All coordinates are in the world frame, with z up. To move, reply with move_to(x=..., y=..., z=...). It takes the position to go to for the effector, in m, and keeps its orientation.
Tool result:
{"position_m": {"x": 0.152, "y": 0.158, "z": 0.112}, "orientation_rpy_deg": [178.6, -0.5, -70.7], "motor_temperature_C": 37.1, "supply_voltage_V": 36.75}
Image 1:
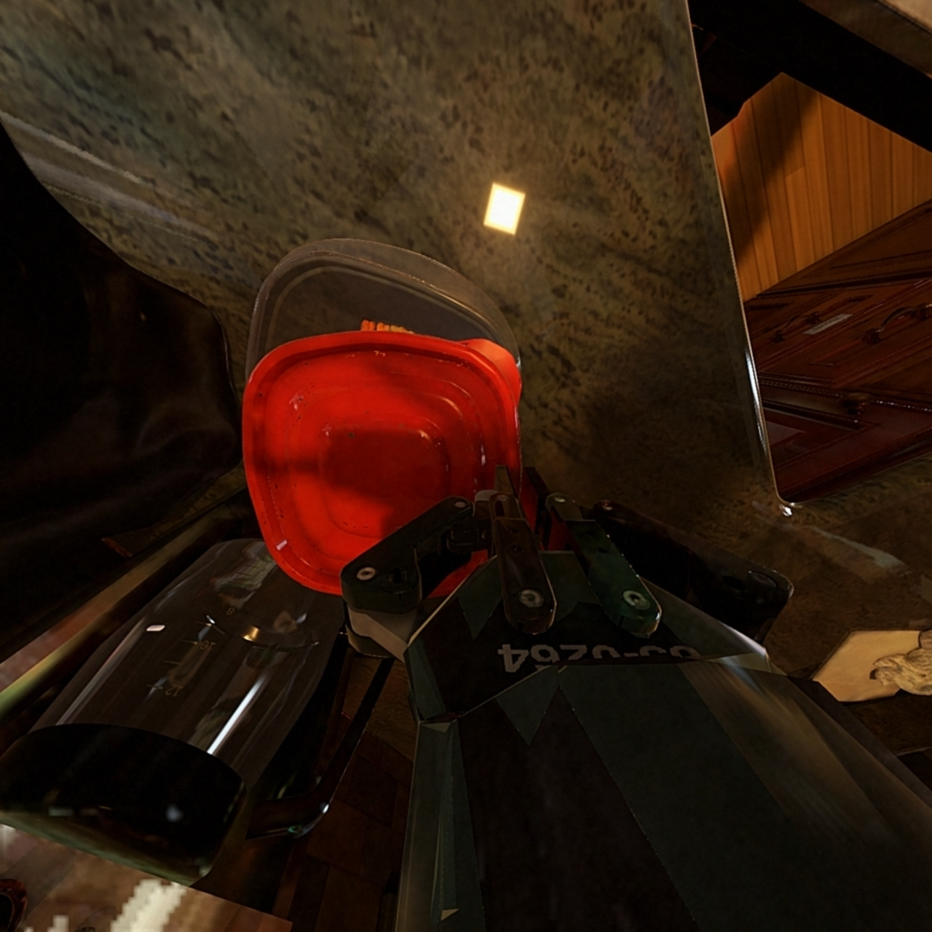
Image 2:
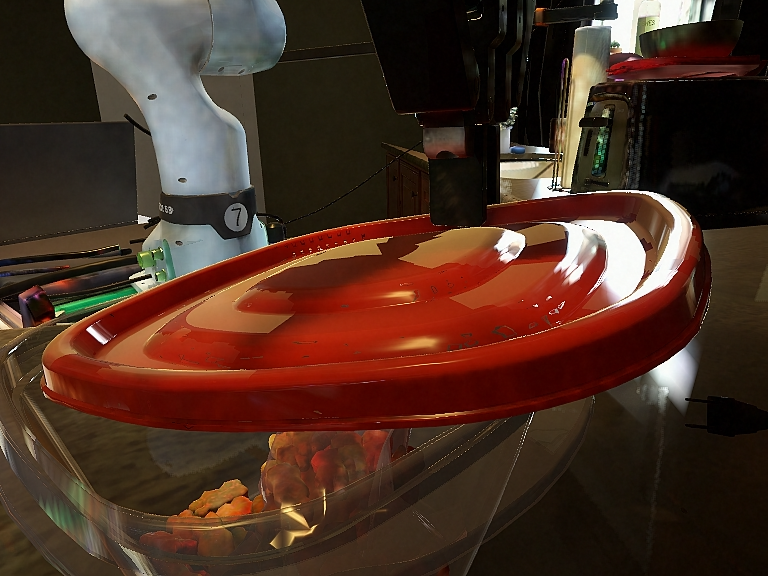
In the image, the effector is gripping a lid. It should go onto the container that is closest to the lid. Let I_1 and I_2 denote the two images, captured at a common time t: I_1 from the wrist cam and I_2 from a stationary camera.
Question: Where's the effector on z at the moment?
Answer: 0.112 m
